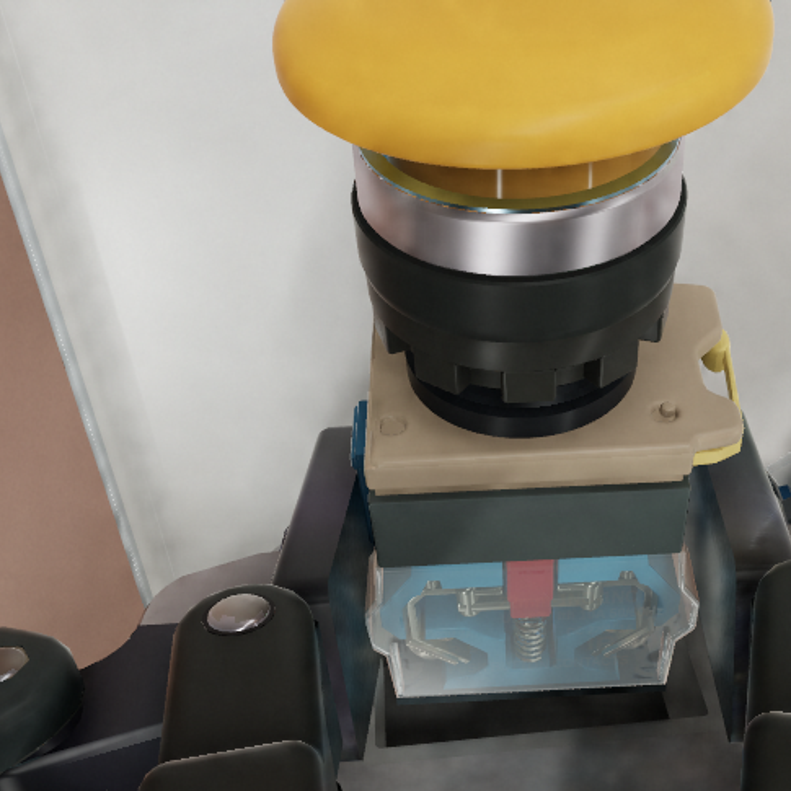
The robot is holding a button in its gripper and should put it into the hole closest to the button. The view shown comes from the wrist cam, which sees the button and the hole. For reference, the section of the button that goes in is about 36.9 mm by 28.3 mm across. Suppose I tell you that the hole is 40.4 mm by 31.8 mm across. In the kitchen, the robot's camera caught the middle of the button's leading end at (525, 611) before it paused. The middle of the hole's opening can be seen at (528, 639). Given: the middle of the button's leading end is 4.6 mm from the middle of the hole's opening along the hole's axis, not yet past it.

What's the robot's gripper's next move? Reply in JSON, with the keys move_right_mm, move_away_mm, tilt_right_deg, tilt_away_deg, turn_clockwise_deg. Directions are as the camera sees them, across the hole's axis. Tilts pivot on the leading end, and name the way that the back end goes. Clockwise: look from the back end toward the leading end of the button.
{"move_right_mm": 0.3, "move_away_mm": -0.4, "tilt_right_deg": 0, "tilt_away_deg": 9, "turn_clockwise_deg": -4}
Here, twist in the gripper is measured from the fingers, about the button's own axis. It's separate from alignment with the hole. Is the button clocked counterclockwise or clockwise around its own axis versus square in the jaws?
counterclockwise
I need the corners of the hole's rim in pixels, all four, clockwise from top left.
(372, 574), (653, 550), (709, 715), (375, 748)
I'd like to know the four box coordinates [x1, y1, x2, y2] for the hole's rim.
[372, 550, 709, 748]
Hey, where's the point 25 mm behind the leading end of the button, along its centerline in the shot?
(523, 474)
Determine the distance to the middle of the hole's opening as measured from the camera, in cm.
14.5 cm
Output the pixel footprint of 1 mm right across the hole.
7.6
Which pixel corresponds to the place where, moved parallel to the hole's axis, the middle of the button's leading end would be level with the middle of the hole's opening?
(525, 637)
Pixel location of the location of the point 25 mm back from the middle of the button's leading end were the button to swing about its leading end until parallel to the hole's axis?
(522, 451)
